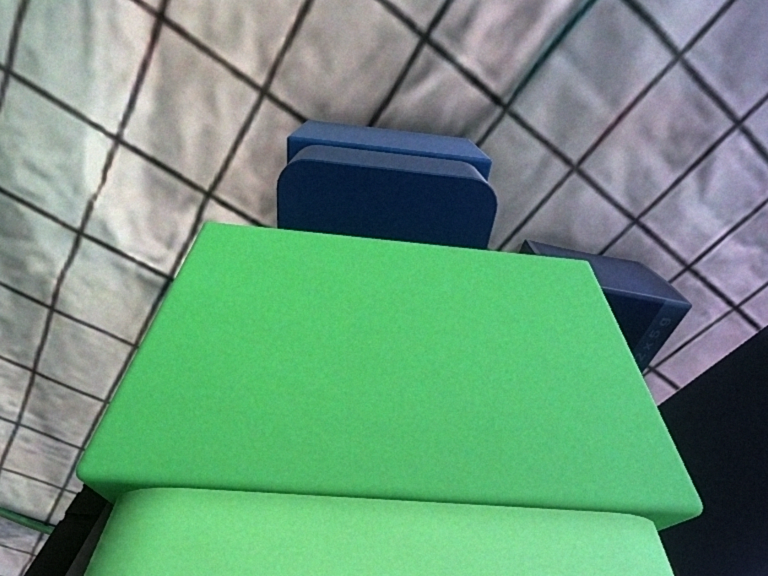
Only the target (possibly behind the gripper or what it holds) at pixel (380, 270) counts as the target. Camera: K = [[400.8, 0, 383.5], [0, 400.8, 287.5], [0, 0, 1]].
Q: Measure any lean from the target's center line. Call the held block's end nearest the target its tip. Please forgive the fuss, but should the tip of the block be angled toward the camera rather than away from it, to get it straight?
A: No

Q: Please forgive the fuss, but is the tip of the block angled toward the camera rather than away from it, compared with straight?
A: Yes

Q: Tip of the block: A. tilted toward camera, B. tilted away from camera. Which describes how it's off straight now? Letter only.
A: A
